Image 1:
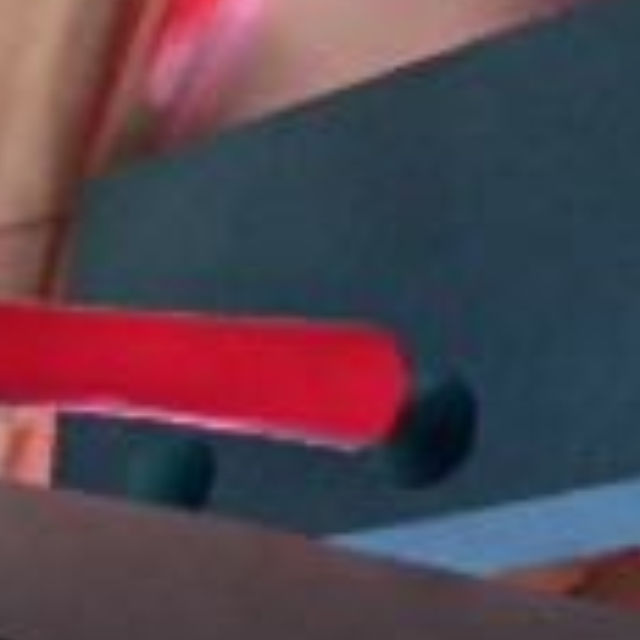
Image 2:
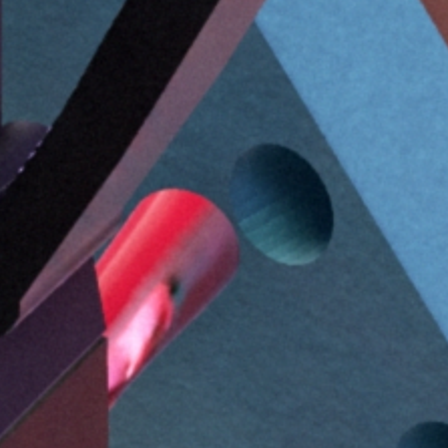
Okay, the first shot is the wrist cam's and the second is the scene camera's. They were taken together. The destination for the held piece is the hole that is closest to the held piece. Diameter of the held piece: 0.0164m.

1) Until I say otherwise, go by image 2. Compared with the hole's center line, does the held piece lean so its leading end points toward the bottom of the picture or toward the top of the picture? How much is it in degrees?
Up, 13 deg
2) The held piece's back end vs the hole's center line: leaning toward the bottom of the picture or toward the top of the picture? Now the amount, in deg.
Down, 13 deg
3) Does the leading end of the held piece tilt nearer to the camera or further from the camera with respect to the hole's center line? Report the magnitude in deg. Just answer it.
Further, 13 deg
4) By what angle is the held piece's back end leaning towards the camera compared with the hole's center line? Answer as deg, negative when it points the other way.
13
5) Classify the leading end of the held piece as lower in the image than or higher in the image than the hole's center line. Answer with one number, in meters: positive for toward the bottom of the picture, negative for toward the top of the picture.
-0.0021
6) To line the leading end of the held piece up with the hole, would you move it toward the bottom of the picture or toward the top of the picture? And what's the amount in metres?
Down, 0.0021 m
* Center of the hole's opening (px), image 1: (421, 426)
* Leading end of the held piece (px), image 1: (356, 386)
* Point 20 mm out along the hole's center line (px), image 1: (344, 386)
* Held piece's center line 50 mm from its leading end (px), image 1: (34, 365)
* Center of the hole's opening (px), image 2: (280, 204)
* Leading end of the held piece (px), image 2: (185, 242)
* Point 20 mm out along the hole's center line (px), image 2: (192, 256)
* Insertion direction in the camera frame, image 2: [0.61, -0.41, 0.68]
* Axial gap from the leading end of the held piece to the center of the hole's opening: 0.0204 m
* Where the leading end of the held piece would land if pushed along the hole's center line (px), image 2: (275, 190)
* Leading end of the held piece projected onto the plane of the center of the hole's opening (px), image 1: (434, 427)
